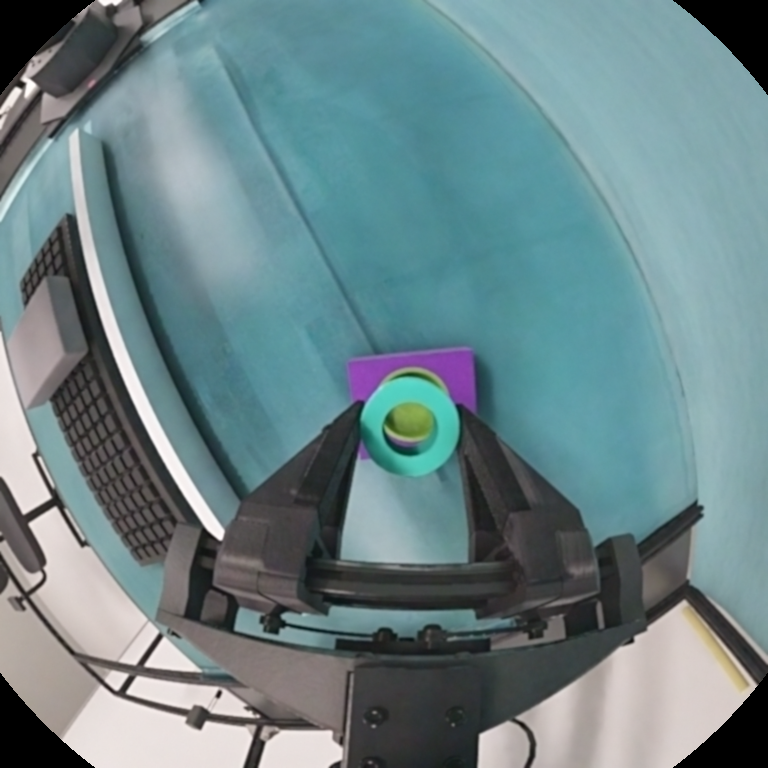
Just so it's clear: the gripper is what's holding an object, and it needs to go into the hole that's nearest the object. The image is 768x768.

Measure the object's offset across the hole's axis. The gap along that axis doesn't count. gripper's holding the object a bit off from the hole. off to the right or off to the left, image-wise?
to the left
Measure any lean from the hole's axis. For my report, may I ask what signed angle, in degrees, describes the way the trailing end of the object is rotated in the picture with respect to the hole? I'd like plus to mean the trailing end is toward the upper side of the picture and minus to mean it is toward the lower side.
+7°
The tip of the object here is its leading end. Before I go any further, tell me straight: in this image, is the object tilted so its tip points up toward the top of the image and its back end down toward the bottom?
No
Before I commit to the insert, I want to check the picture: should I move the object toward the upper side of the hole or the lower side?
Move it toward the lower side in the picture.
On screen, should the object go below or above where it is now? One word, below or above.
below
